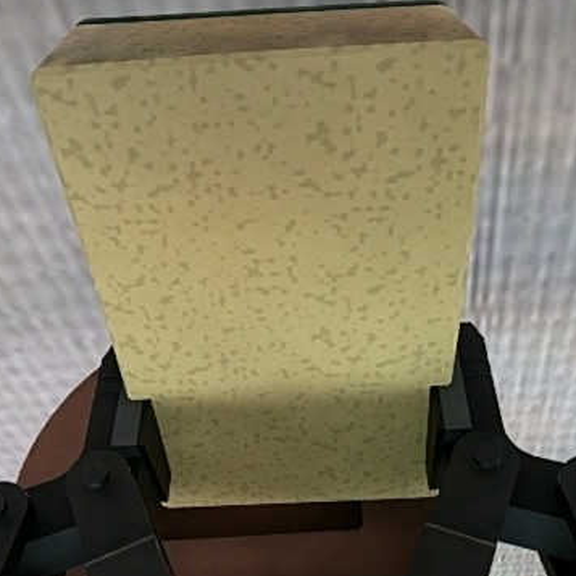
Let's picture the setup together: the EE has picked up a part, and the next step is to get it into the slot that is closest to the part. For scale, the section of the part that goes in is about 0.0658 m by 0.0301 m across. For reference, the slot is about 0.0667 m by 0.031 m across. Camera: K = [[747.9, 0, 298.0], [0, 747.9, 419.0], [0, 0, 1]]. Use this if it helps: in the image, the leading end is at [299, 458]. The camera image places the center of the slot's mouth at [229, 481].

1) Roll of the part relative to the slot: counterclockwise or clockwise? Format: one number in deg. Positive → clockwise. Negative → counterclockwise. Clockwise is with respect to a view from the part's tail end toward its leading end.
-1
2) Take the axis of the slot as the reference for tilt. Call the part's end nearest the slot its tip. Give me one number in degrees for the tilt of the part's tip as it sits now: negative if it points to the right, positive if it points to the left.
+8°
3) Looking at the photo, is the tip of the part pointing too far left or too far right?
It's pointing too far left.
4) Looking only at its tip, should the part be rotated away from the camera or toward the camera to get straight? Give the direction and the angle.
Away from the camera, 10°
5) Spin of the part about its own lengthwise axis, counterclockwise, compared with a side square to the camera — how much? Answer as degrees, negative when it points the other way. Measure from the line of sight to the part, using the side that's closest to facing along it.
-4
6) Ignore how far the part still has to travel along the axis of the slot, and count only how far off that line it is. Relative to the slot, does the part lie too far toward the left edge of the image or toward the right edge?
It lies too far toward the right edge.
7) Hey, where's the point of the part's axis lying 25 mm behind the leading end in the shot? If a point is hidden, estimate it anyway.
[291, 381]
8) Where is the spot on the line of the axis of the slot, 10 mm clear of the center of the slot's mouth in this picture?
[220, 460]
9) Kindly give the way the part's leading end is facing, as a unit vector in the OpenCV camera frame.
[0.07, 0.72, 0.69]
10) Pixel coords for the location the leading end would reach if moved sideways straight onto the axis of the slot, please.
[225, 472]
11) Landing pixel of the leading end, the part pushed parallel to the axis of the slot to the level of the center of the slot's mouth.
[302, 467]
